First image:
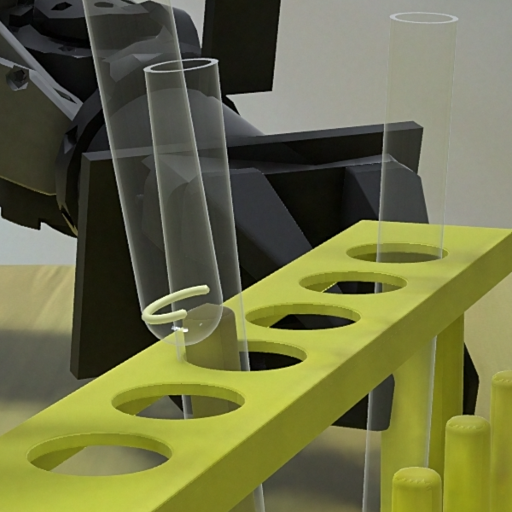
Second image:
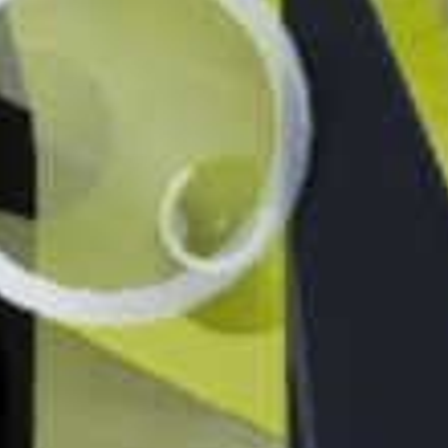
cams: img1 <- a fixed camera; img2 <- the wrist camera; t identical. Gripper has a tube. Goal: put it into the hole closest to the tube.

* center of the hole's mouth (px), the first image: [178, 400]
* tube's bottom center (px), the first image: [188, 341]
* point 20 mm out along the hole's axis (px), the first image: [177, 287]
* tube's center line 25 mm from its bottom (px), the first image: [164, 205]
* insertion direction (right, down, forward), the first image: [0.02, 0.97, 0.24]
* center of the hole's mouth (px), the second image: [245, 243]
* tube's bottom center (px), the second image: [219, 213]
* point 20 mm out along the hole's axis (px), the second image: [220, 213]
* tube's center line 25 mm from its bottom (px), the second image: [212, 207]
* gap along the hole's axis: 10.0 mm
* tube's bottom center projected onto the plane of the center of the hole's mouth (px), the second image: [232, 228]
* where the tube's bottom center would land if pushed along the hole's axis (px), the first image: [188, 397]
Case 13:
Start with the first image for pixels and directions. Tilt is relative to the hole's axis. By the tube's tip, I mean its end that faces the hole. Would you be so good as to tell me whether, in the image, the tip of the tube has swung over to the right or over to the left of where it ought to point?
It has swung 9° over to the right.
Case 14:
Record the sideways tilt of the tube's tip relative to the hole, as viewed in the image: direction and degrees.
Right, 9°
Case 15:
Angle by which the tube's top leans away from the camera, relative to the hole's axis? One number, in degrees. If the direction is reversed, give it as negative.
-8
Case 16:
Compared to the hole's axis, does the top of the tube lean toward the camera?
yes
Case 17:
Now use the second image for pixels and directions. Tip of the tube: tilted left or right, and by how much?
Left by 7°
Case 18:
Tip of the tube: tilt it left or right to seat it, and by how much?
Right by 7°
